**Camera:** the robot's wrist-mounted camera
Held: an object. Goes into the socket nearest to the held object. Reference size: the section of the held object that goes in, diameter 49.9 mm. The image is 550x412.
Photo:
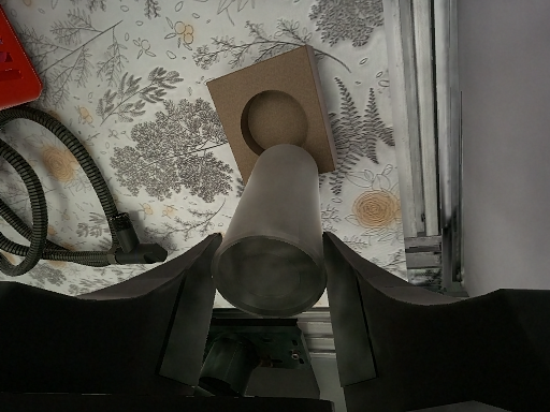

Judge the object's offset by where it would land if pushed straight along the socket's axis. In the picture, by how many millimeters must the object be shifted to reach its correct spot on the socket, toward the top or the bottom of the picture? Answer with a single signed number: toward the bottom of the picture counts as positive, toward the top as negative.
-34 mm
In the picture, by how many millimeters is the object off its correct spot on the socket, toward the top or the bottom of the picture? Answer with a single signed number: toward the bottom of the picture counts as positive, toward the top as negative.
+34 mm
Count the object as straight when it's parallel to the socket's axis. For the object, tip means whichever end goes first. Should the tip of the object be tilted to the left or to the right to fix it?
The tip should be tilted to the right.
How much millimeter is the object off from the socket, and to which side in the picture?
12 mm to the right
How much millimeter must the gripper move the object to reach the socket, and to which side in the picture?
12 mm to the left
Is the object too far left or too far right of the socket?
right
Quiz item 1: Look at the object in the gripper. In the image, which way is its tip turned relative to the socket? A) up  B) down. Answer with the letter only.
A
